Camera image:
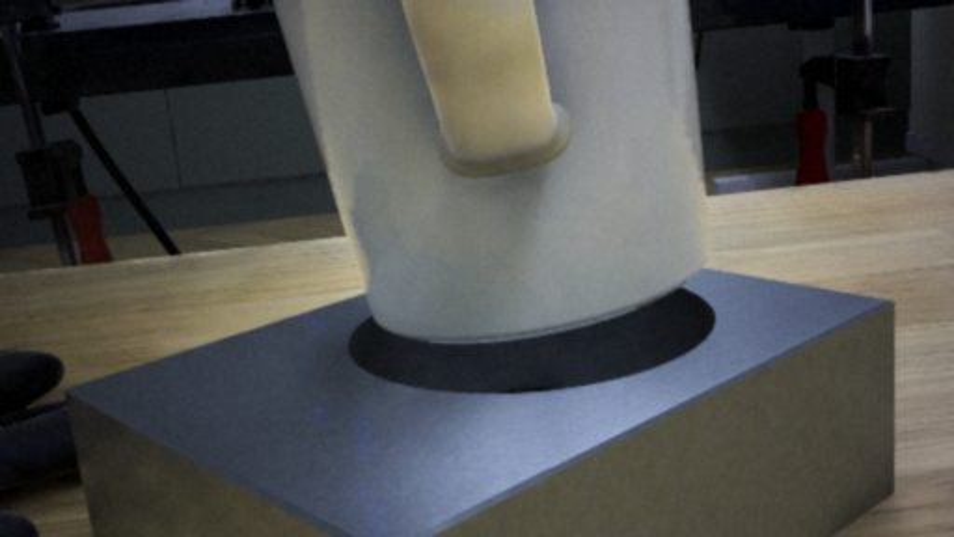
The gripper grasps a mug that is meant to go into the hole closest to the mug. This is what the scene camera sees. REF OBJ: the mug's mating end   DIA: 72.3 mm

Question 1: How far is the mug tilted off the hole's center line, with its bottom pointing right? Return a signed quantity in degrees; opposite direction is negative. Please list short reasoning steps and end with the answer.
Bottom at [540, 284]
50 mm back along its center line: [491, 37]
If it were straight, that would be at [520, 32]
The difference has a component of 29.6 px left
At about 5.26 px/mm, that's 29.6 / 5.26 = 5.6 mm
Its top leans asin(5.6 / 50) = 6° that way, so its bottom points right
So: 6
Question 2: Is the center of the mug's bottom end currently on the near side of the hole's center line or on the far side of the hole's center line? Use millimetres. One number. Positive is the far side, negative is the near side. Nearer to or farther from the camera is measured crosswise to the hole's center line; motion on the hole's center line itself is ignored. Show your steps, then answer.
Bottom at [540, 284], hole at [529, 324]
Gap along the axis ≈ 6.9 mm
Pushed straight in, it lands at [543, 317]
Its miss has a component of 5.5 px to the far side
Scale that way ≈ 1.56 px/mm
Offset = 5.5 / 1.56 = 3.5 mm
So: 3.5
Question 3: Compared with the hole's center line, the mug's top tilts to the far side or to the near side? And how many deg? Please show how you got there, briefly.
If it were straight, the mug would be seen about 73° from end-on
It's seen about 74° from end-on
Its top leans 74 - 73 = 1° to the far side, so its bottom points to the near side
So: Far side, 1°
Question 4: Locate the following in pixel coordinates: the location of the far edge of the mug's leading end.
[536, 244]
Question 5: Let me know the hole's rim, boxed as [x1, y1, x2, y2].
[348, 272, 714, 393]
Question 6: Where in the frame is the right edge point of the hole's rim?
[713, 309]
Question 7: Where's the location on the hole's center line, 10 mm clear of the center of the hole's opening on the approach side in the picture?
[525, 276]
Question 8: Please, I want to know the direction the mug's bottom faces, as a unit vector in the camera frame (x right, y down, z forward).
[0.20, 0.95, 0.25]
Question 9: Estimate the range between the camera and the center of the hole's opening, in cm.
23.2 cm
